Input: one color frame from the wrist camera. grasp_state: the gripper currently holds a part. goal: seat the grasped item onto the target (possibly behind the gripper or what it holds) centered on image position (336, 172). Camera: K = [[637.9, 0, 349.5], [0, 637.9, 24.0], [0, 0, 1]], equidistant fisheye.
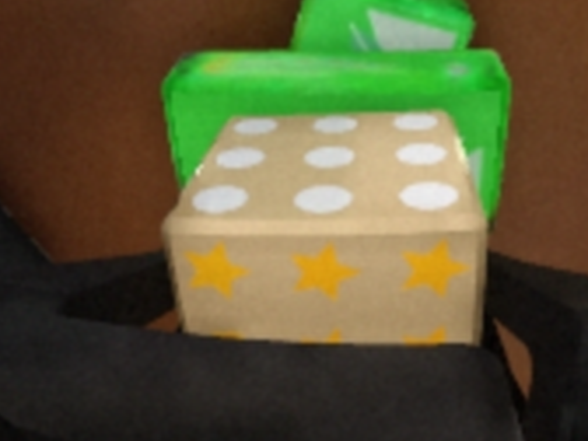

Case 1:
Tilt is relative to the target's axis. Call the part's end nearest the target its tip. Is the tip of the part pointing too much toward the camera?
No
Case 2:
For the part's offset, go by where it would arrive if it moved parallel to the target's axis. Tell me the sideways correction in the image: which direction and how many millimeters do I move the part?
Left, 2.3 mm
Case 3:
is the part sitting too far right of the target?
yes
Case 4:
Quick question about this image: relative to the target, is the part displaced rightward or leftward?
It's displaced rightward.
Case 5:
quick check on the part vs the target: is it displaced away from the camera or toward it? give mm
away from the camera, 8.1 mm
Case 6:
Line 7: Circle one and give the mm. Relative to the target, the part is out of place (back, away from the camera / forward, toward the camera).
Back, away from the camera, 8.1 mm
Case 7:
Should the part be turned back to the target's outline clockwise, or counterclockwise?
clockwise
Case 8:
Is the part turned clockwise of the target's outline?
No.
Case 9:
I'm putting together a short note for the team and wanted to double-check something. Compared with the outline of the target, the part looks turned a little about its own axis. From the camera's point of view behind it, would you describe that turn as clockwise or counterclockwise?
Counterclockwise
